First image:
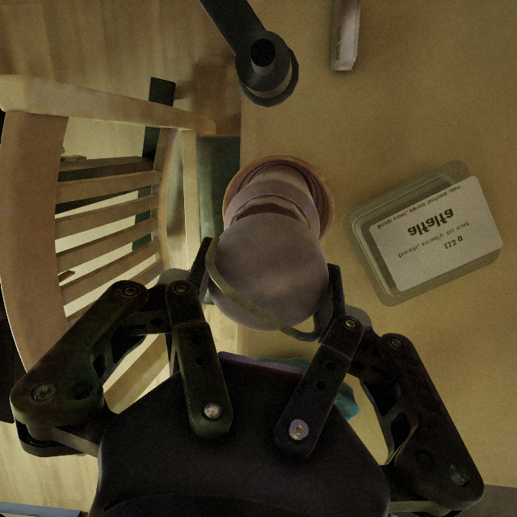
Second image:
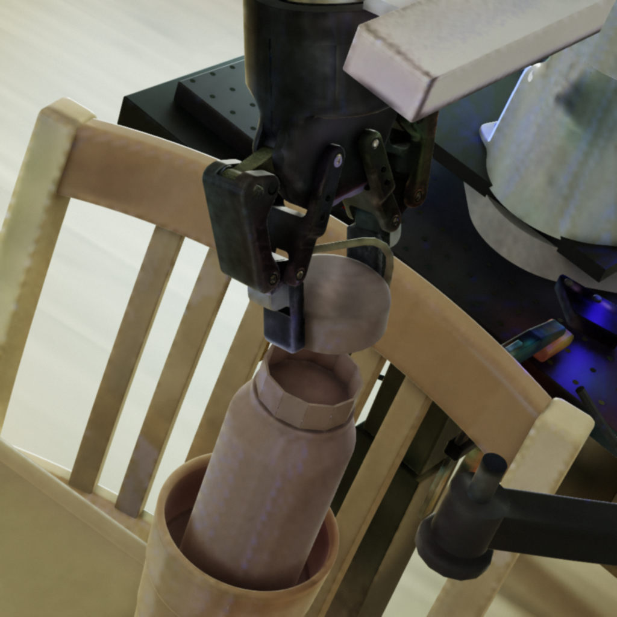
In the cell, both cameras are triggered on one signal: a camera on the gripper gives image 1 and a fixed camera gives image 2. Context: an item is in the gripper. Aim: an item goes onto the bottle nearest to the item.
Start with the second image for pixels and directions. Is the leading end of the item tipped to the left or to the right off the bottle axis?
Right
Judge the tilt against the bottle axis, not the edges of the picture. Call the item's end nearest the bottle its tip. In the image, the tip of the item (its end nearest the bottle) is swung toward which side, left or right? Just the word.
right
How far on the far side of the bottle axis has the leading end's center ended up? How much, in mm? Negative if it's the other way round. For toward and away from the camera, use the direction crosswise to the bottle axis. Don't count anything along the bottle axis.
-1.8
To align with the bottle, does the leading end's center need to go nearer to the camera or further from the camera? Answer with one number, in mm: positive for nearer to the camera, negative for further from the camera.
-1.8
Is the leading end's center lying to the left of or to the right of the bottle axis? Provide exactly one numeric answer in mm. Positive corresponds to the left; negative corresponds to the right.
3.2
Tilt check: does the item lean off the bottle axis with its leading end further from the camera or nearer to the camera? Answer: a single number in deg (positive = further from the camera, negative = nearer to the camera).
-1
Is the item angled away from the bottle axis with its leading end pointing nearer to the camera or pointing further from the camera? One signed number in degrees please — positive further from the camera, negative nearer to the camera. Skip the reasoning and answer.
-1
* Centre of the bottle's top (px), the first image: [267, 243]
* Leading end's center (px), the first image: [268, 266]
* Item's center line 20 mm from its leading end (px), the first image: [266, 285]
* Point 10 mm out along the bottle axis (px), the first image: [266, 247]
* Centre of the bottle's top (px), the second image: [314, 370]
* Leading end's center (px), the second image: [327, 317]
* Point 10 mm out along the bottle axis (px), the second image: [319, 356]
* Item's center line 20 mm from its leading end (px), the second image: [332, 285]
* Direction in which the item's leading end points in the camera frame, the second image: [-0.11, 0.79, 0.60]
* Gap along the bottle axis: 36.9 mm
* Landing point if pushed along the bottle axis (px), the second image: [307, 369]
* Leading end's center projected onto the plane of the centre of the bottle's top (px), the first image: [271, 247]
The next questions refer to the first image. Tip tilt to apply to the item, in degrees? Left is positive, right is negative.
-3°
